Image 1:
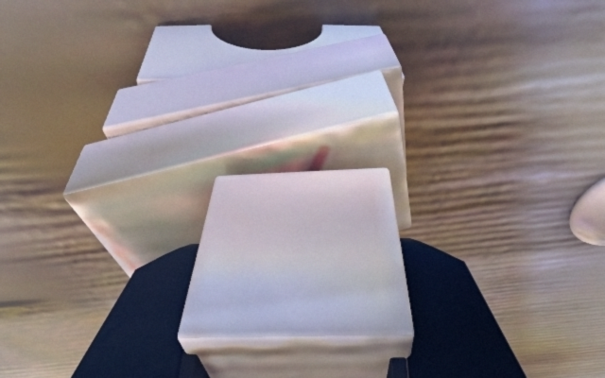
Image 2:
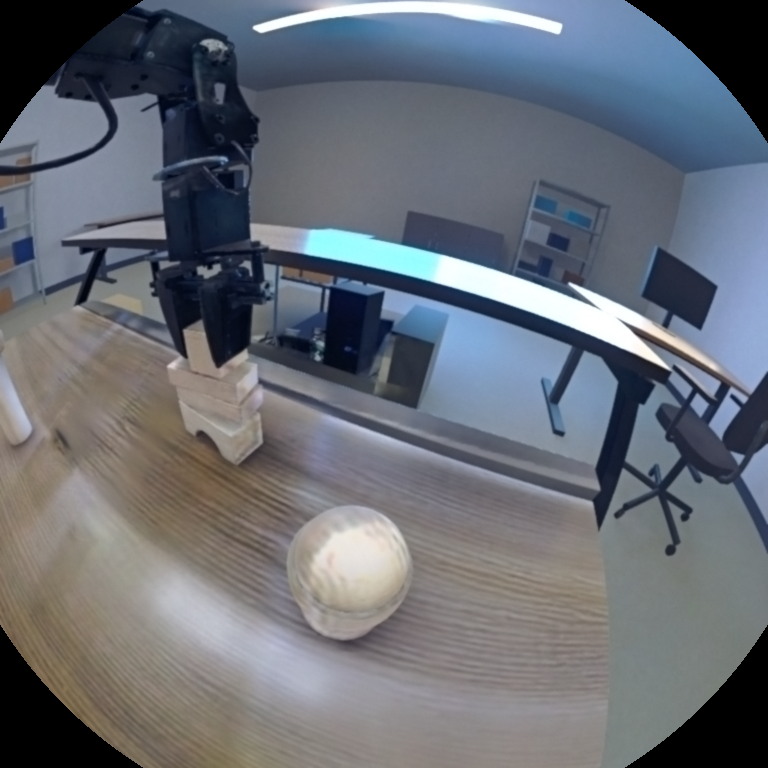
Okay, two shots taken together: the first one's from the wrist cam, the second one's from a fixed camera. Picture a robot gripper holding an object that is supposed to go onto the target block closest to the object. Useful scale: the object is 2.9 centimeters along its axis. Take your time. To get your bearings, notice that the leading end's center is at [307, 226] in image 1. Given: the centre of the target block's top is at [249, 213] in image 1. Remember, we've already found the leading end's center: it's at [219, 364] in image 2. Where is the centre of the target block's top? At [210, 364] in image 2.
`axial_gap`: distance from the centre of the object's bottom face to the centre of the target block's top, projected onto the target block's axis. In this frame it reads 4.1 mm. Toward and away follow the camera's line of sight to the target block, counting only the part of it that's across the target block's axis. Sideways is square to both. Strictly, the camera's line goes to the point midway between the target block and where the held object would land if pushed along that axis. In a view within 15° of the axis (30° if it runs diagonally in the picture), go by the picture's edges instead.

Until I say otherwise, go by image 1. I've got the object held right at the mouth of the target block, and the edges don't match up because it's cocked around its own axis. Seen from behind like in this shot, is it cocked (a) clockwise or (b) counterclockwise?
a
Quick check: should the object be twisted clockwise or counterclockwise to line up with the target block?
counterclockwise
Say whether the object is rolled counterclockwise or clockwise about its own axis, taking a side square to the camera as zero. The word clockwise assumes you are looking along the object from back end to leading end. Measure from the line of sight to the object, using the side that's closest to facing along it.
counterclockwise
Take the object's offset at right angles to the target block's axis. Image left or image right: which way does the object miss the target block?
Image right
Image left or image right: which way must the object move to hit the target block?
Image left
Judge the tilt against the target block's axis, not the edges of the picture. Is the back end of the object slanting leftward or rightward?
It slants leftward.
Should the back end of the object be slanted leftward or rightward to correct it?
It should be slanted rightward.
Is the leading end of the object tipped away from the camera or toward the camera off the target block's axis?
toward
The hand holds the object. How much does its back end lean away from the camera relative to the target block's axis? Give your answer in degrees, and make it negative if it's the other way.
2
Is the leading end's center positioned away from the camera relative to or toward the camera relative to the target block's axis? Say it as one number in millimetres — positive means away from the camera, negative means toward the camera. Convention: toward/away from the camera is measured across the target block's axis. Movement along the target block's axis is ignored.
0.1
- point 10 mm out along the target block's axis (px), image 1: [249, 255]
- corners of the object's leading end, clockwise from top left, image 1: [213, 174], [388, 165], [384, 269], [244, 273]
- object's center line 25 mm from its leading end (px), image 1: [302, 358]
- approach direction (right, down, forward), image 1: [-0.08, -0.67, 0.74]
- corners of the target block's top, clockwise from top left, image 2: [166, 366], [191, 347], [257, 363], [235, 385]
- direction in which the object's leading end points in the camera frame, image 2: [-0.05, 0.84, 0.53]
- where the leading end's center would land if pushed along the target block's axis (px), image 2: [220, 369]
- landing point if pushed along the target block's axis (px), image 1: [305, 210]
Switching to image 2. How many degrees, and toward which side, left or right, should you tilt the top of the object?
6 degrees, right
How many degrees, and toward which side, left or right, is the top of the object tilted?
6 degrees, left
